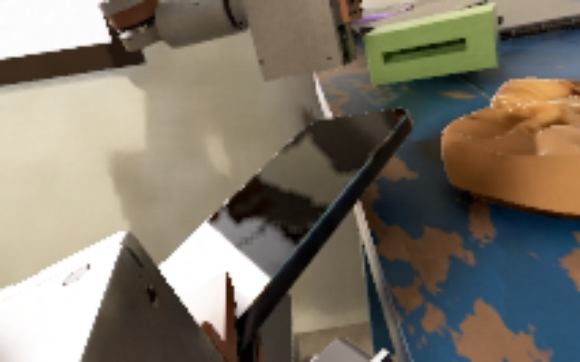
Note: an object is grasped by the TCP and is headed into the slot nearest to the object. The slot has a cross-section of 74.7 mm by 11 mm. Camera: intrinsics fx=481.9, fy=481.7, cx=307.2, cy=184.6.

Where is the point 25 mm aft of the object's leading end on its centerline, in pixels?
(341, 143)

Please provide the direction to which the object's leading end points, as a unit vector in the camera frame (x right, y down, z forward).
[0.54, -0.59, 0.61]

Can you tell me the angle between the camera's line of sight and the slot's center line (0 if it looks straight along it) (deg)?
17°

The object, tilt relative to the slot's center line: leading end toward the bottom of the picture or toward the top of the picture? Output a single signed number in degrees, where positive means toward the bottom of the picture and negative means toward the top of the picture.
-13

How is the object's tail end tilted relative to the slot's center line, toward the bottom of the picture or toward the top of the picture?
down

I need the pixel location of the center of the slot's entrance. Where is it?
(422, 51)

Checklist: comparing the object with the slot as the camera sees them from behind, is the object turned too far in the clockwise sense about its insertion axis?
No

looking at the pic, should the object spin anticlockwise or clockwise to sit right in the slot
clockwise

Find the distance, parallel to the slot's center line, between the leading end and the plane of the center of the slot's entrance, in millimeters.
Unclear from this far: about 170 to 217 mm. A closer look would settle it.

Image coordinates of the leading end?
(362, 120)

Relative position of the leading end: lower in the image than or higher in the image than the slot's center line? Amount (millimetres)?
Hard to tell from this view: probably between 8.0 mm higher and 2.0 mm lower. I'd look again from closer, or from another side.

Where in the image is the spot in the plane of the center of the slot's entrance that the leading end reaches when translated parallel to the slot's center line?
(422, 52)
